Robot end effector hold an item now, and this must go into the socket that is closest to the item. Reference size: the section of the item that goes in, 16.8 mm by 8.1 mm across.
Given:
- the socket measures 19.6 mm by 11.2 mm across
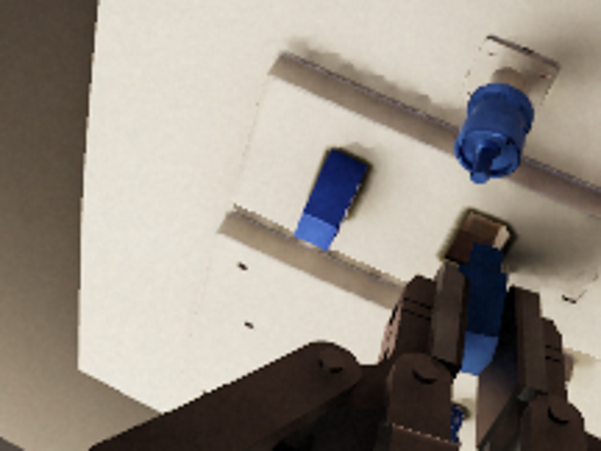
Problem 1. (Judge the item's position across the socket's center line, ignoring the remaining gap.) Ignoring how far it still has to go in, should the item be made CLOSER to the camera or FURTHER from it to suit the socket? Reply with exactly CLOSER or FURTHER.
CLOSER
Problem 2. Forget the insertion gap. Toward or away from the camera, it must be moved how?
Toward the camera
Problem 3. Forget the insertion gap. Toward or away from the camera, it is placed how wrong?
Too far away from the camera
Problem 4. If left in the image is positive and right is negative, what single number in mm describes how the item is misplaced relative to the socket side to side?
-2.9 mm
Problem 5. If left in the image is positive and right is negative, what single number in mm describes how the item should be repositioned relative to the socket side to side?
+2.9 mm
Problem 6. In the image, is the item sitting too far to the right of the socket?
Yes
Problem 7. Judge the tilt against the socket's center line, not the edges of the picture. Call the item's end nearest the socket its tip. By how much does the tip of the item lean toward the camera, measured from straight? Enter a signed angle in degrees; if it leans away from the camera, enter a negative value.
6°
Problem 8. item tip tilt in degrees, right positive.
-4
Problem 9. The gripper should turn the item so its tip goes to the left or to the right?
So the tip goes to the right.
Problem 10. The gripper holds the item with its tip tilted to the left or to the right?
The tip is tilted to the left.
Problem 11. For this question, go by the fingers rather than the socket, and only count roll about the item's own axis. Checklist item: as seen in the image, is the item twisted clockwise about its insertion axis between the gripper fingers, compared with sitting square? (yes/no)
No
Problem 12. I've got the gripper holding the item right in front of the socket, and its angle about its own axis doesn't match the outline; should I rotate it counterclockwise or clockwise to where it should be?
Rotate it 13° clockwise.
